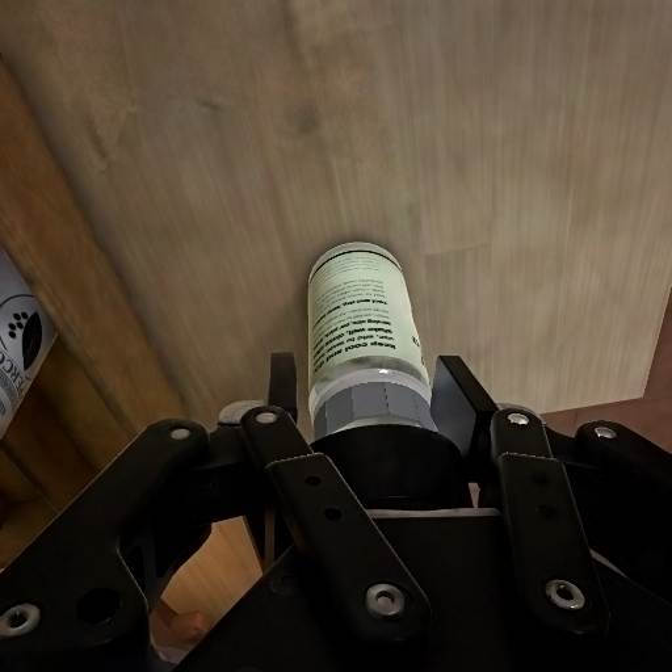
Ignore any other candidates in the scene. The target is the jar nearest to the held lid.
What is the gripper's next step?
Tilt the held lid's rear end 8 degrees to the near side, pivoting on its leading end. Move the held lid 1.8 mm right and 27.3 mm to the far side. Then push it straight on.
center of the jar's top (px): (377, 455)
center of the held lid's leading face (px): (373, 473)
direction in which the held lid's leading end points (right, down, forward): [-0.06, -0.73, 0.68]
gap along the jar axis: 26.8 mm
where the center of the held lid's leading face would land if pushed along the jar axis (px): (364, 402)
